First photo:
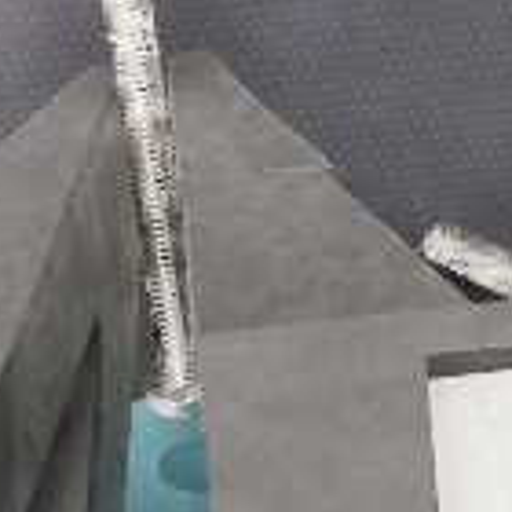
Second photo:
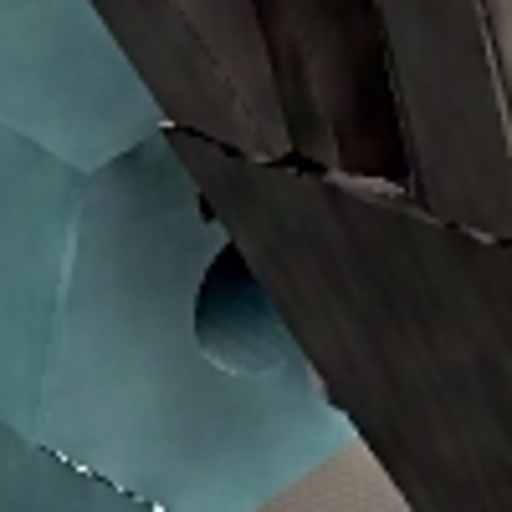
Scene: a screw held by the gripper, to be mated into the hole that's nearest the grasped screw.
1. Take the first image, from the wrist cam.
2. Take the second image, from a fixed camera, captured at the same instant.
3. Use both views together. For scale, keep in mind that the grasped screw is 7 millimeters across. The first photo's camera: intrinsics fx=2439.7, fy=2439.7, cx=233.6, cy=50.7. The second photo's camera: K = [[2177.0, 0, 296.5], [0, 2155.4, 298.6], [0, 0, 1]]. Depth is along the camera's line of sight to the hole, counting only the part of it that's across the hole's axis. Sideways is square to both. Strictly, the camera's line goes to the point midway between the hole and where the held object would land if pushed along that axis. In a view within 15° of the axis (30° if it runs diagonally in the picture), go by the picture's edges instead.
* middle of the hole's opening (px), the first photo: [214, 461]
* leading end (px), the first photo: [187, 405]
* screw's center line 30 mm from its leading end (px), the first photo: [141, 98]
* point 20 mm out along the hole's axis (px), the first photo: [183, 257]
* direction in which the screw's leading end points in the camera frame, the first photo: [0.12, 0.90, 0.41]
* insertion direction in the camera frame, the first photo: [0.13, 0.92, 0.36]
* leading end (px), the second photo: [341, 341]
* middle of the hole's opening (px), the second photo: [265, 295]
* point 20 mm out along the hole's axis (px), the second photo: [496, 439]
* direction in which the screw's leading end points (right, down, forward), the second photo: [-0.60, -0.33, 0.73]
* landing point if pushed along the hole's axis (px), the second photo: [287, 308]
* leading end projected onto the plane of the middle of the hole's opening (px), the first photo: [195, 455]
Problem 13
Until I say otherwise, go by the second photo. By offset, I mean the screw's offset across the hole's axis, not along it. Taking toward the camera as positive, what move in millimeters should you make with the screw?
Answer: 2 mm
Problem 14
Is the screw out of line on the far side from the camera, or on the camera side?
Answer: On the far side from the camera, 2 mm.
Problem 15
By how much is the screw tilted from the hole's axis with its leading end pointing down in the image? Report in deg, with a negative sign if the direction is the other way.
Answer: 2
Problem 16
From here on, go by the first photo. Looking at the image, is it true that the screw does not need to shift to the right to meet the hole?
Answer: No
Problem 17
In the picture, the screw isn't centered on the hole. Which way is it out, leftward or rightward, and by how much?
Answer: Leftward, 2 mm
